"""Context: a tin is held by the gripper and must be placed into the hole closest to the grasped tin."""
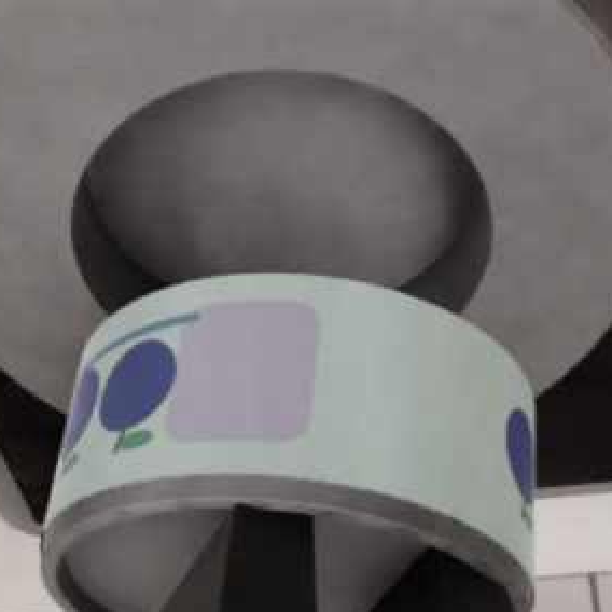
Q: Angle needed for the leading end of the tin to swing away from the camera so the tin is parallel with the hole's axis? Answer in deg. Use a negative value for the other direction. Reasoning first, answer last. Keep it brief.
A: Leading end at [304, 409]
10 mm back along its center line: [297, 471]
If it were straight, that would be at [304, 465]
The difference has a component of 7.8 px away from the camera
At about 4.46 px/mm, that's 7.8 / 4.46 = 1.7 mm
Its tail end leans asin(1.7 / 10) = 10° that way, so its leading end points towards the camera
Answer: +10

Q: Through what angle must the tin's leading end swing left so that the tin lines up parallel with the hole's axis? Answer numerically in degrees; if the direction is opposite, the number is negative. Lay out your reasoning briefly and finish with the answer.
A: Leading end at [304, 409]
10 mm back along its center line: [297, 471]
If it were straight, that would be at [304, 465]
The difference has a component of 6.4 px left
At about 7.31 px/mm, that's 6.4 / 7.31 = 0.9 mm
Its tail end leans asin(0.9 / 10) = 5° that way, so its leading end points right
Answer: +5
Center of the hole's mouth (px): [281, 247]
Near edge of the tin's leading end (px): [304, 274]
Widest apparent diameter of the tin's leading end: 457 px
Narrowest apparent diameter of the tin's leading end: 231 px
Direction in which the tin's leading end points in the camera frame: [0.11, -0.85, 0.51]
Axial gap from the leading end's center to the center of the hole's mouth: 34.3 mm
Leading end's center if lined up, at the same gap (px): [277, 411]
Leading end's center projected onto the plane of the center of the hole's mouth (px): [305, 245]
